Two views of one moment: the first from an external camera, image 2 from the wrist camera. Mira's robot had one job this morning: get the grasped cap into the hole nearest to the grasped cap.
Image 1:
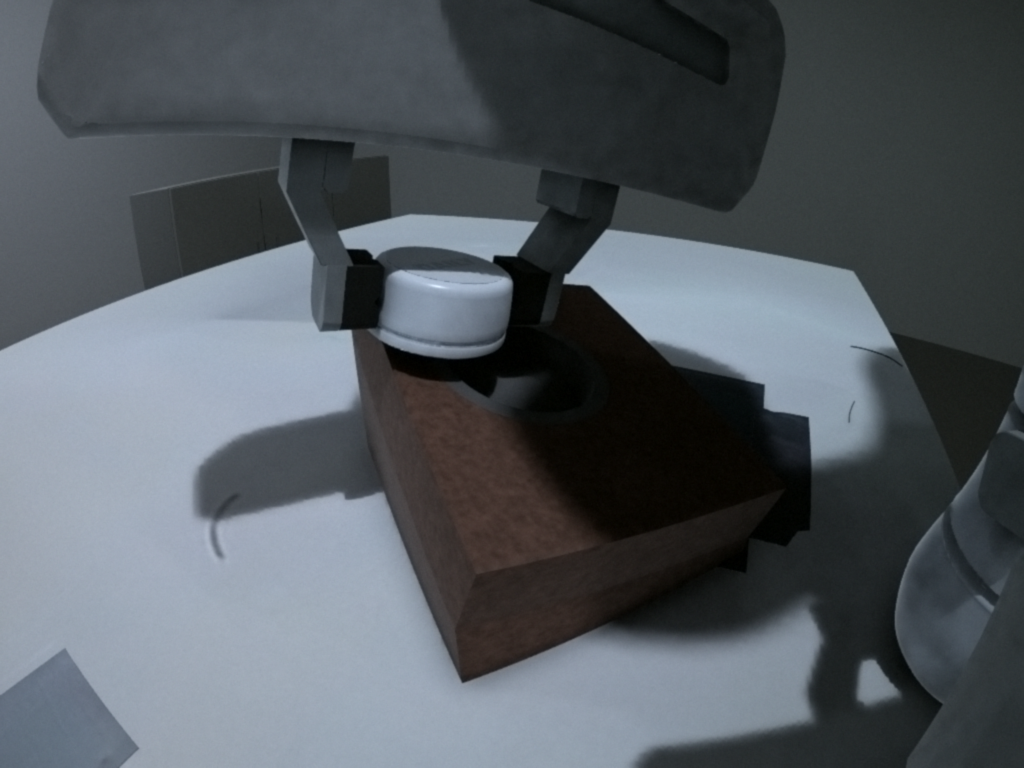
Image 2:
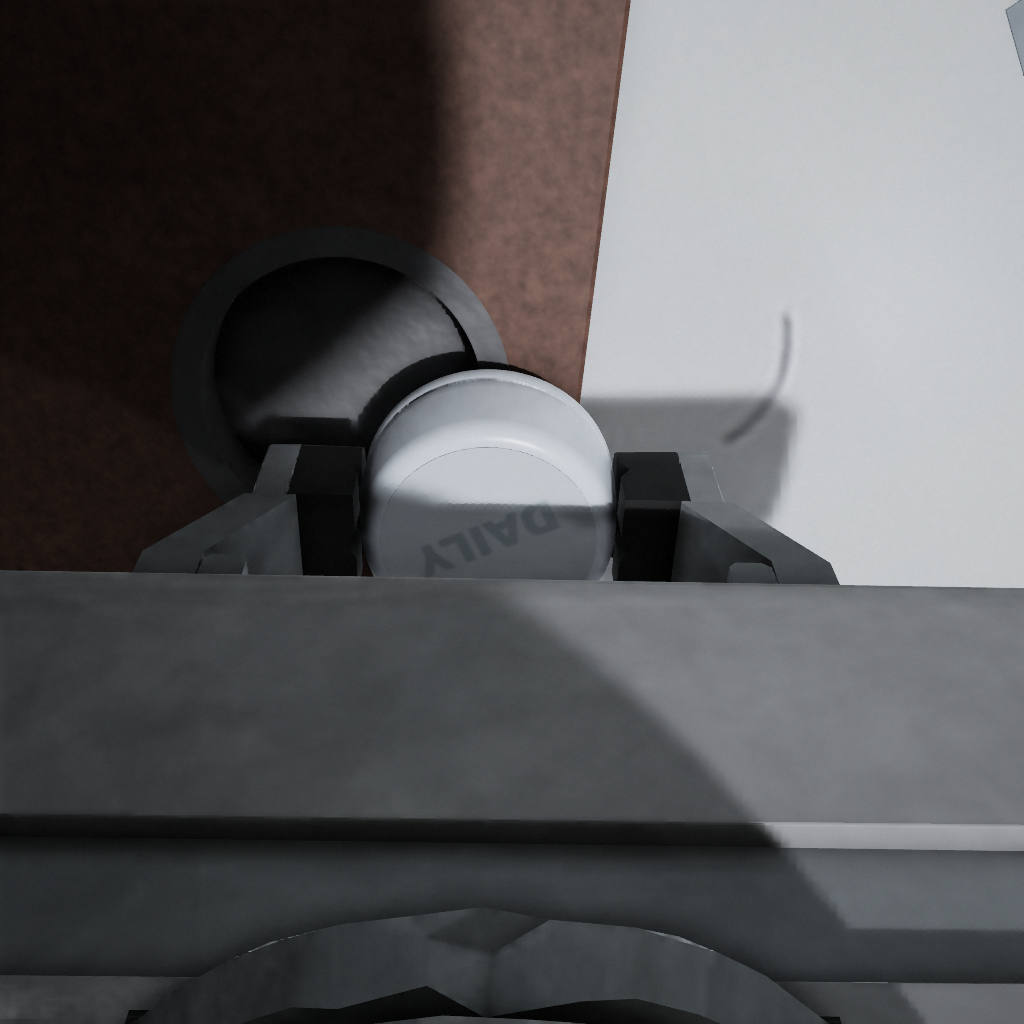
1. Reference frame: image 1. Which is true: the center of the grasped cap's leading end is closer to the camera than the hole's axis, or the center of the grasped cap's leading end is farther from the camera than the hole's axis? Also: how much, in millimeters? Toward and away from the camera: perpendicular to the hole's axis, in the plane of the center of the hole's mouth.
closer, 3 mm

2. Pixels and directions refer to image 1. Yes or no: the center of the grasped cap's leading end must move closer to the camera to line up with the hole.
no

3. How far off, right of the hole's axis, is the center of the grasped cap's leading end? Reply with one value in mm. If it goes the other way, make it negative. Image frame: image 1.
-27

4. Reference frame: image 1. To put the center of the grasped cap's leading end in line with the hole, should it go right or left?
right

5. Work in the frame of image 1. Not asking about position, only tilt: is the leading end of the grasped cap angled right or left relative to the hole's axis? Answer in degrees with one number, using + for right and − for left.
+3

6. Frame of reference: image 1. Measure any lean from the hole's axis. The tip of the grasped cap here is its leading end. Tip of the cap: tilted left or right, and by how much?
Right by 3°

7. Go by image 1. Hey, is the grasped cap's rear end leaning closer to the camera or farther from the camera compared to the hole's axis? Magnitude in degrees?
farther, 7°

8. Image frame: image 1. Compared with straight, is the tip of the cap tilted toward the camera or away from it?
The tip is tilted 7° toward the camera.
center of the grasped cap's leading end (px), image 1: x=434, y=327
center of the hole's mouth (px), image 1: x=520, y=361
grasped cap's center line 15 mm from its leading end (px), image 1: x=442, y=276
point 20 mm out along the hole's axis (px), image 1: x=540, y=302
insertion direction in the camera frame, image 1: [-0.25, 0.80, 0.55]
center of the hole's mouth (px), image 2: x=342, y=398
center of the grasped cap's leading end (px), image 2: x=489, y=481
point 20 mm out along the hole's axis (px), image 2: x=328, y=440
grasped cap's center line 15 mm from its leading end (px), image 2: x=488, y=529
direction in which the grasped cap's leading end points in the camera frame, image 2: [-0.01, -0.52, 0.86]
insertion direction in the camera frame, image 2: [-0.04, -0.40, 0.91]
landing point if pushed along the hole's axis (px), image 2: x=488, y=468
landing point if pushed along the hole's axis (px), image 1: x=430, y=343
